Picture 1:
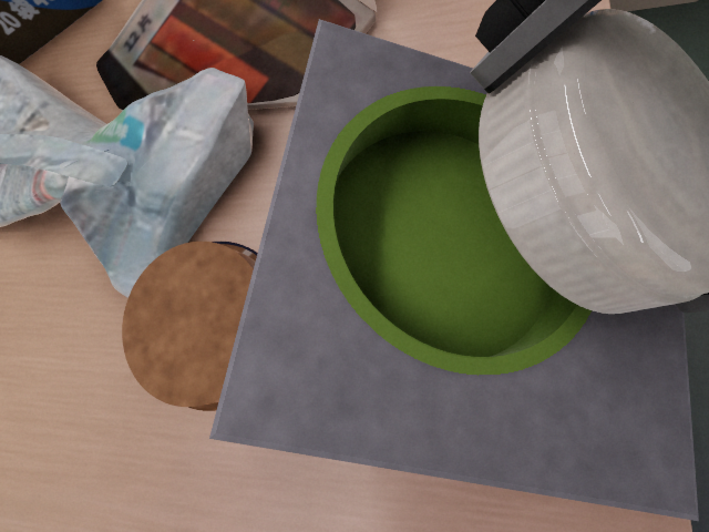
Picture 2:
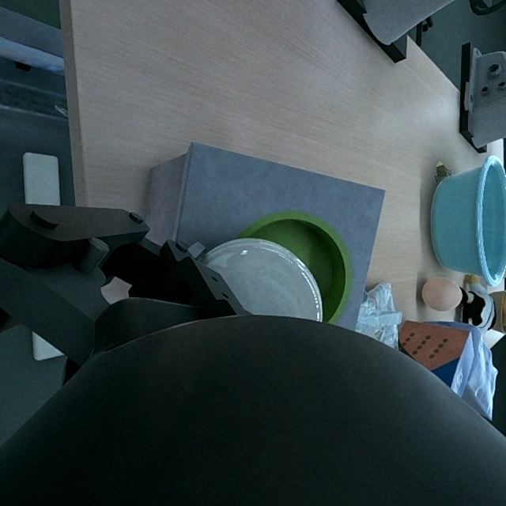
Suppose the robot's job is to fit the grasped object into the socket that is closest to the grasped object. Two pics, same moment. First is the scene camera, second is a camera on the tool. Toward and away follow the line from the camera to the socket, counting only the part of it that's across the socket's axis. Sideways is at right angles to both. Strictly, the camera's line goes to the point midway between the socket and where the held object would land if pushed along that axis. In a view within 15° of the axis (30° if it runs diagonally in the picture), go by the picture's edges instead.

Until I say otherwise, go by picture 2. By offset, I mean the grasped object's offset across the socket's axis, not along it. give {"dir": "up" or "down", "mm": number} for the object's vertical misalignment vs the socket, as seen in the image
{"dir": "down", "mm": 7}
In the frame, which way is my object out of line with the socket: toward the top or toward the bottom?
bottom
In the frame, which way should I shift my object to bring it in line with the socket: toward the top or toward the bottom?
top
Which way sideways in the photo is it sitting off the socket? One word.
left
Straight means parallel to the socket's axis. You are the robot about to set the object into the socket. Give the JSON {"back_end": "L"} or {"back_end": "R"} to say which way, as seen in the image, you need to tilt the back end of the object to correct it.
{"back_end": "R"}
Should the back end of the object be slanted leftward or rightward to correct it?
It should be slanted rightward.
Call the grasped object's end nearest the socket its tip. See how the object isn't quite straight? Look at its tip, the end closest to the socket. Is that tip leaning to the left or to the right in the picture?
Right
